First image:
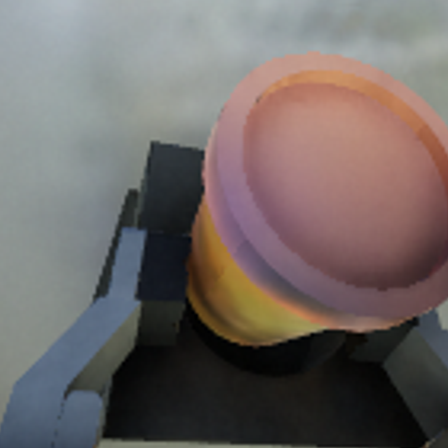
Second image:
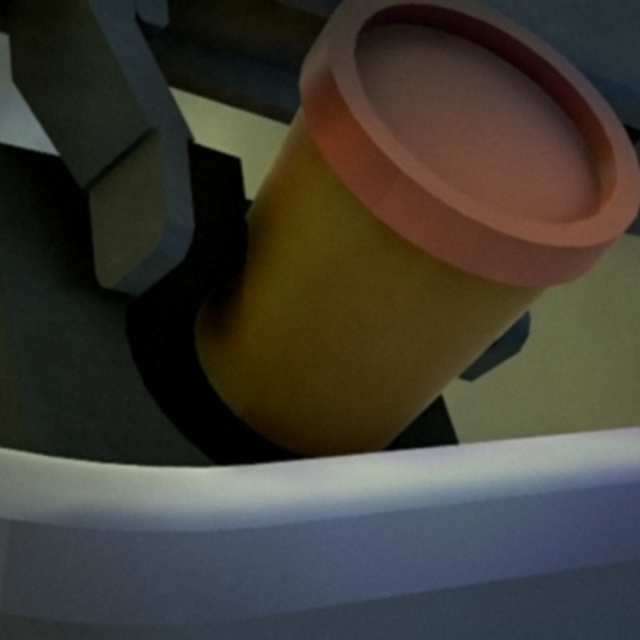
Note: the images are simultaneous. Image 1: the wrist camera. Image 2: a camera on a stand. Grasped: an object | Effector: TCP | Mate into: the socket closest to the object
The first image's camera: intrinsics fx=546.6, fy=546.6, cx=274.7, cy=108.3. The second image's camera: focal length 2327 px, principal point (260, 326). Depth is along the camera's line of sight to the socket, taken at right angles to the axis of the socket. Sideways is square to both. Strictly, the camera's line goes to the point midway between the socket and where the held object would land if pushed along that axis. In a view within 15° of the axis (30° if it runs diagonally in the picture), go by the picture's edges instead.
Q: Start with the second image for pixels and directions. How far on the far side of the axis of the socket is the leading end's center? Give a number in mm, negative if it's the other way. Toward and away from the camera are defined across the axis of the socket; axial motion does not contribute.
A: 3.8
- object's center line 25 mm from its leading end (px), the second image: (381, 258)
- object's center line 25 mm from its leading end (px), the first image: (291, 231)
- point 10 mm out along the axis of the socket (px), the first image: (283, 258)
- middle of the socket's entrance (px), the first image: (271, 273)
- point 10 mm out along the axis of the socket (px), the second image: (301, 329)
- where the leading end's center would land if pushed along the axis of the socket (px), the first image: (251, 272)
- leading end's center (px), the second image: (299, 368)
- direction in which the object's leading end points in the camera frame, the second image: [-0.45, 0.64, 0.62]
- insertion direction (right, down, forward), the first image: [-0.30, 0.58, 0.76]
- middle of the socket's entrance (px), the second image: (266, 370)

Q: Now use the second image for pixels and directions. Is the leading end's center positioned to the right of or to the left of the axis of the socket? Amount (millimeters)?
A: 3.5 mm right

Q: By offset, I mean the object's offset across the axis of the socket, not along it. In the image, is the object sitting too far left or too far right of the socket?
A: Right
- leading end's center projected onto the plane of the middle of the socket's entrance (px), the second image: (294, 374)
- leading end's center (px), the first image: (252, 270)

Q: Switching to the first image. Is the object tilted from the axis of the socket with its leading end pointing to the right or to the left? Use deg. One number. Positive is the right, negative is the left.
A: -3
